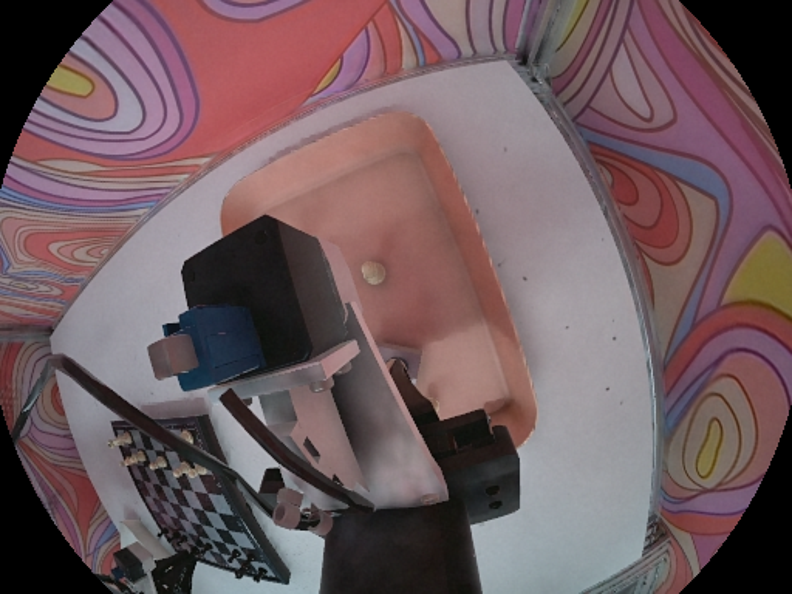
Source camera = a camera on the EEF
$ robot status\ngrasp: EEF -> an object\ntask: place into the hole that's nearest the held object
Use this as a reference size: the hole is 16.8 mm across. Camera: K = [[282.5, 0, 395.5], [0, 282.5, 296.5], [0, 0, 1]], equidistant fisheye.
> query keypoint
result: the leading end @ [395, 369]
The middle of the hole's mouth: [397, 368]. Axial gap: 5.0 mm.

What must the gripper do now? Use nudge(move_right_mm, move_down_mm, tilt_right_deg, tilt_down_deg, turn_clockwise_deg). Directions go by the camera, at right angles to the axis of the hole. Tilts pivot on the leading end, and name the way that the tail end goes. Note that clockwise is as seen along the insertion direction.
nudge(0.5, 0.2, 2, 0, 0)
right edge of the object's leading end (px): [406, 369]
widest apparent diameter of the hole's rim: 24 px
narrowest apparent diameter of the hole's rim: 23 px
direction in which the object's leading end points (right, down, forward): [0.14, 0.04, 0.99]
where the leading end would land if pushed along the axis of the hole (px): [396, 367]
